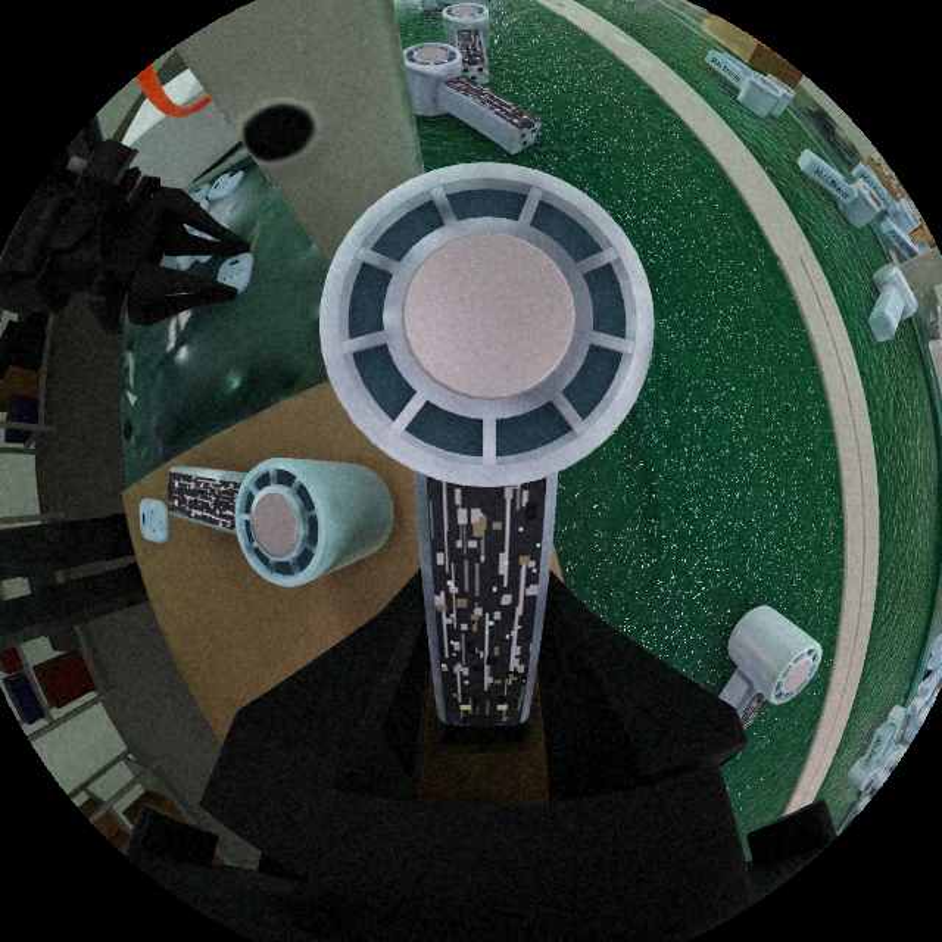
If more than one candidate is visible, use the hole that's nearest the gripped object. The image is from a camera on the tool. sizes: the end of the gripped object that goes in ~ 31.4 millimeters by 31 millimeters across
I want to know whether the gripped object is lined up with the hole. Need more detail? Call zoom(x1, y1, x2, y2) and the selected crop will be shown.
zoom(220, 370, 660, 810)
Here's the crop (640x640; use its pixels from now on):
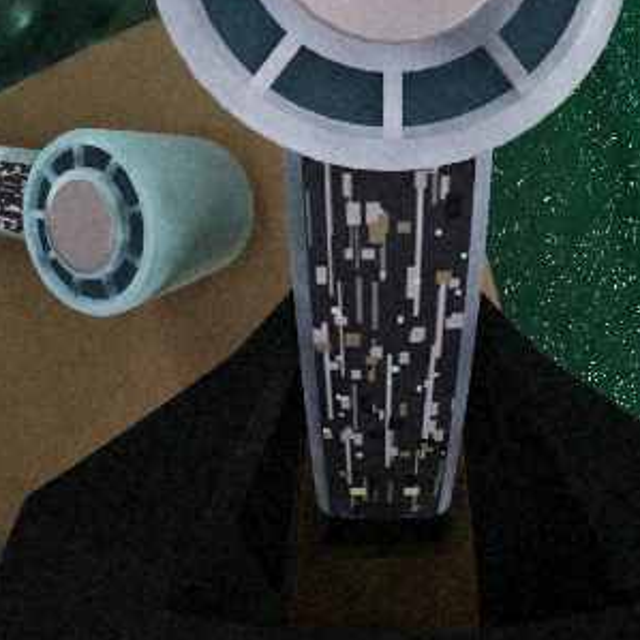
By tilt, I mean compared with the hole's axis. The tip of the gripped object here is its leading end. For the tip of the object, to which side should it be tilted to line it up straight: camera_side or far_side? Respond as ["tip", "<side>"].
["tip", "far_side"]
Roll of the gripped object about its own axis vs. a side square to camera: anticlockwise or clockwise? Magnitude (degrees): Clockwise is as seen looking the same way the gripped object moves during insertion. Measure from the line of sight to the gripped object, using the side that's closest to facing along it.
Anticlockwise, 1°
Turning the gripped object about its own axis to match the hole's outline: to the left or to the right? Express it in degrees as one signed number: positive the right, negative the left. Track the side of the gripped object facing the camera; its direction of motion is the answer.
1
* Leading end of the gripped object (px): (383, 469)
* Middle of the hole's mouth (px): (384, 491)
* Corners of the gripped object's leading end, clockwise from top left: (325, 425), (441, 425), (452, 517), (315, 518)
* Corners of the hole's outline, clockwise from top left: (323, 443), (443, 441), (456, 541), (314, 544)
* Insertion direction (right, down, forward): [0.02, 0.94, 0.34]
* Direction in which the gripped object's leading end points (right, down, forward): [0.01, 0.96, 0.29]
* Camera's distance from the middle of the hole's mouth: 14.6 cm
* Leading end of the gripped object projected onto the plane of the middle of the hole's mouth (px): (383, 491)
